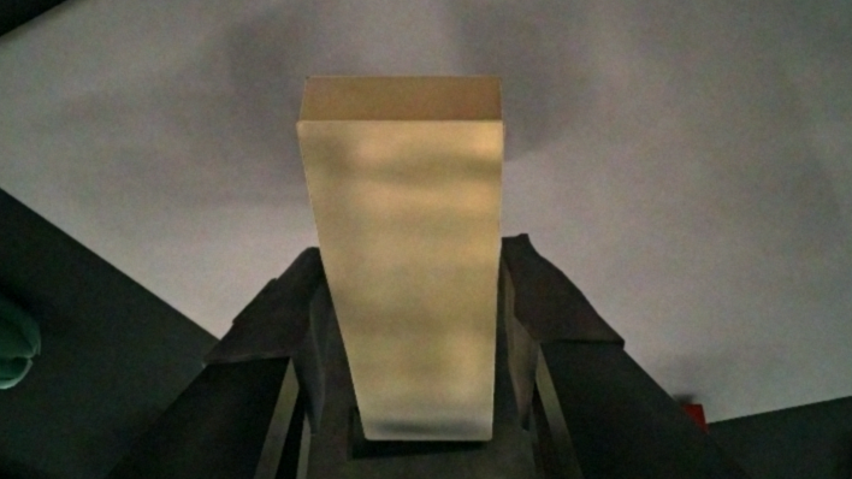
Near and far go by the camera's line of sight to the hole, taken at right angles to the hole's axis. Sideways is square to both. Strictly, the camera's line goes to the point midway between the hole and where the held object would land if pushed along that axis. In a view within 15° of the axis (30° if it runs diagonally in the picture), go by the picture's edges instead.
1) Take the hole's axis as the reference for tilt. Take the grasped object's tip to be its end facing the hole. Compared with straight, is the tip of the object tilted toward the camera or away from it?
The tip is tilted 3° toward the camera.

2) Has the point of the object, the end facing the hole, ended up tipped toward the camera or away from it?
Toward the camera

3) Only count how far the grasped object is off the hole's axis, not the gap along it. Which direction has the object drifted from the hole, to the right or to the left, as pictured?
It has drifted to the right.

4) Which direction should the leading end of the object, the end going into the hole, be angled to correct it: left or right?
right

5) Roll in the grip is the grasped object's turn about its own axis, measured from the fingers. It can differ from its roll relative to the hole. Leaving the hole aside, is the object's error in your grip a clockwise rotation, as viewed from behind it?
Yes

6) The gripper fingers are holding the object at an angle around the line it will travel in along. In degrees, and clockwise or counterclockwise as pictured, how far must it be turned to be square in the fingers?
2 degrees, counterclockwise
